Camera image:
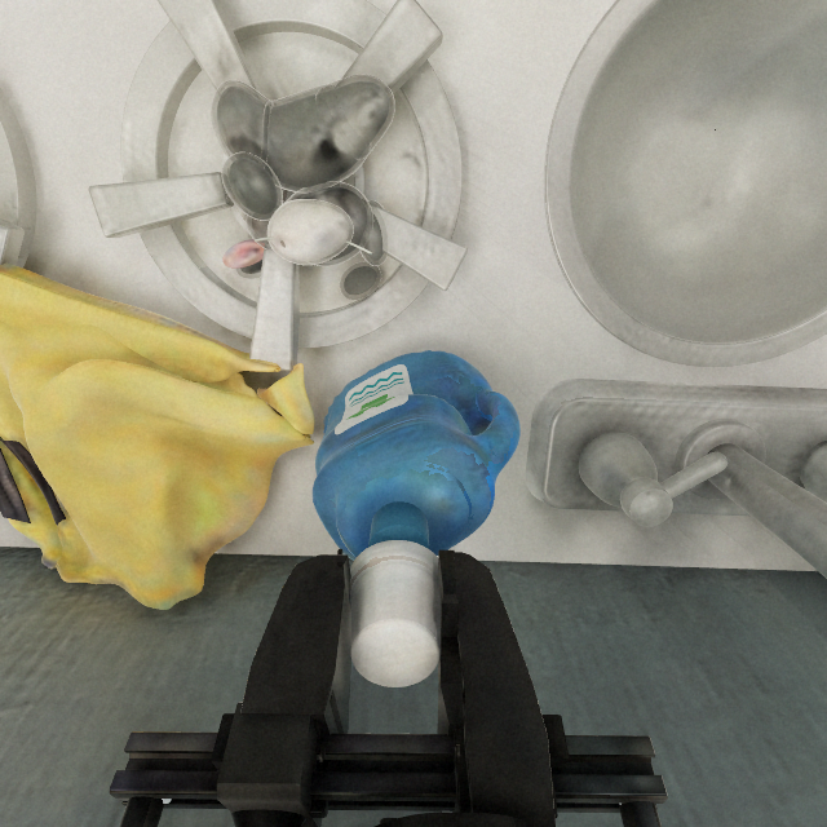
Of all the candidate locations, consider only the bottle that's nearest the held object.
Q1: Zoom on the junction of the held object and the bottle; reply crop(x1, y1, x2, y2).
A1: crop(260, 480, 500, 720)
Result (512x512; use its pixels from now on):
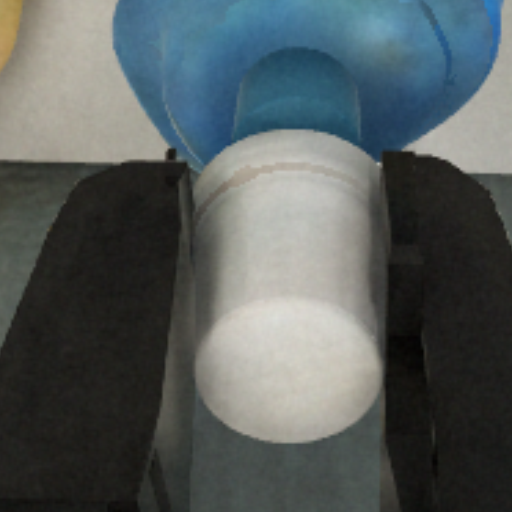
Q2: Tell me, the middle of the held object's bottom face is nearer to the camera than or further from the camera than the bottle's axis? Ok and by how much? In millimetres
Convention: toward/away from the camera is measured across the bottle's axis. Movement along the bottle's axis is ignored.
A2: Further, 7.1 mm
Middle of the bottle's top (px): [296, 155]
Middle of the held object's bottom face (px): [293, 215]
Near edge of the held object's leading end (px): [297, 126]
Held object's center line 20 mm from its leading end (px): [290, 345]
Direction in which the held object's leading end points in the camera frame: [-0.01, -0.37, 0.93]
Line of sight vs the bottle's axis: 34°
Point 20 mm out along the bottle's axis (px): [291, 269]
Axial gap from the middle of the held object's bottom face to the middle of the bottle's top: 1.5 mm
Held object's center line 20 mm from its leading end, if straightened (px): [288, 337]
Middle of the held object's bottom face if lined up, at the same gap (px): [295, 163]
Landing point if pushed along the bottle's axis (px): [293, 207]
